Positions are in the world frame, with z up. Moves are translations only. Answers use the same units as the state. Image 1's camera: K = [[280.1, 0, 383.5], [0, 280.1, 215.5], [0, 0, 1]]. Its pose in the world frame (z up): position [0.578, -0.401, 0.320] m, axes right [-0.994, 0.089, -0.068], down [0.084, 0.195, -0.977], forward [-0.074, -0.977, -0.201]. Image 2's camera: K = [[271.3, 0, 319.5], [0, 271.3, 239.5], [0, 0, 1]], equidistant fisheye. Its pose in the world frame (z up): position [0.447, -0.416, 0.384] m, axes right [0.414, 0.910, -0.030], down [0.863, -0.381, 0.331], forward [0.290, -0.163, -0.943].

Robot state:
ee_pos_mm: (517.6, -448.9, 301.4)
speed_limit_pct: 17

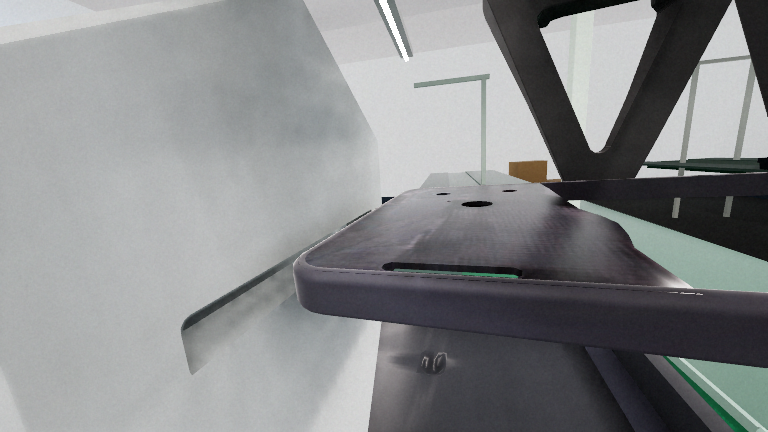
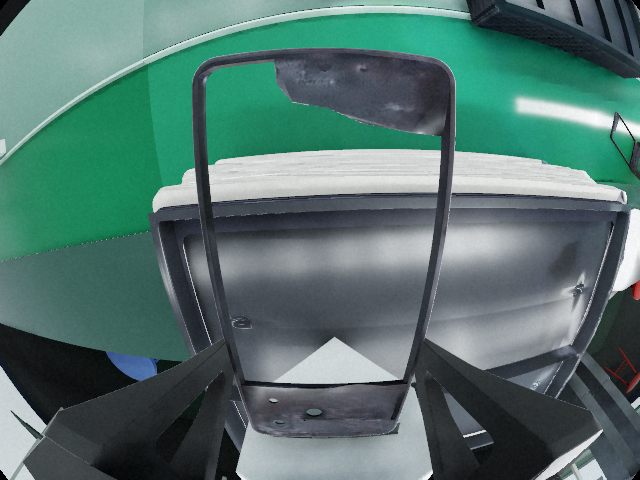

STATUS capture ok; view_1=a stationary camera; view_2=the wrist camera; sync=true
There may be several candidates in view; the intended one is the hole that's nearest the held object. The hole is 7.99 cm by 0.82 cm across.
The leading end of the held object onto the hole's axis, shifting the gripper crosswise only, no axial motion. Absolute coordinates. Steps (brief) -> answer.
Now at (517.6, -448.9, 301.4)
Move by (2.3, 5.8, -6.8)
x: 517.6 + 2.3 = 519.9
y: -448.9 + 5.8 = -443.1
z: 301.4 - 6.8 = 294.6
Final answer: (519.9, -443.1, 294.6)
